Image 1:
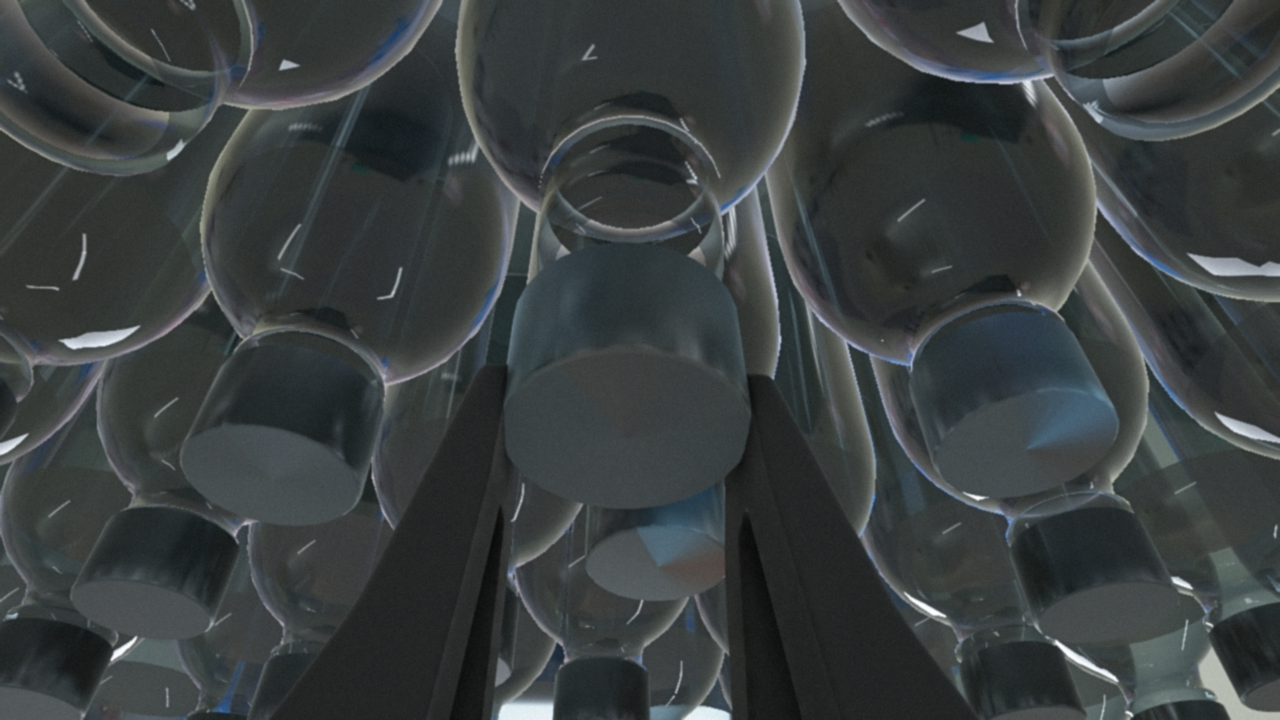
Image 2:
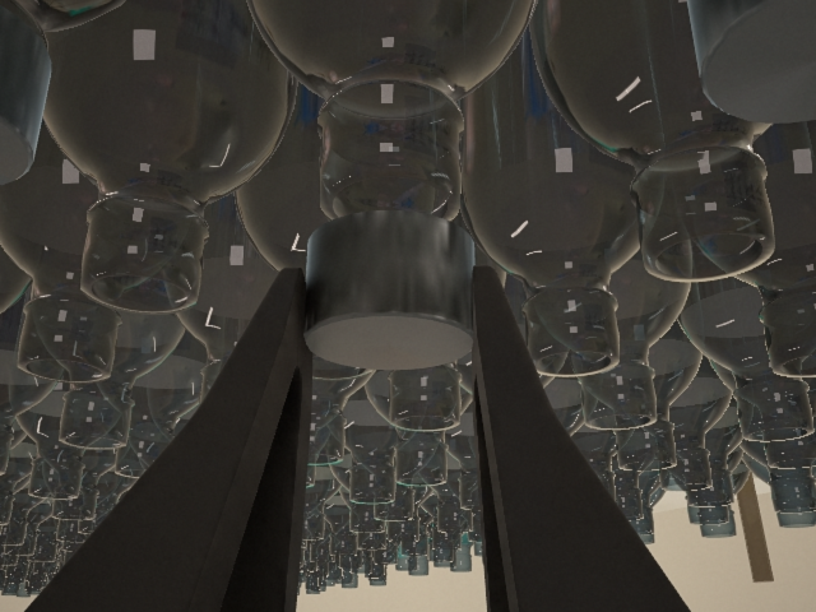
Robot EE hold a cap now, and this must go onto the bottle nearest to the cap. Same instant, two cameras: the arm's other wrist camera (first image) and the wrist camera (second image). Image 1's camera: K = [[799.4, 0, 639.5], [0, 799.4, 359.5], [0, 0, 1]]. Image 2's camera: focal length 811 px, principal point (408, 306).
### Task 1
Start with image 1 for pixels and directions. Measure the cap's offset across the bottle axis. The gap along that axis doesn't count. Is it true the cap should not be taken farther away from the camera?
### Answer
Yes
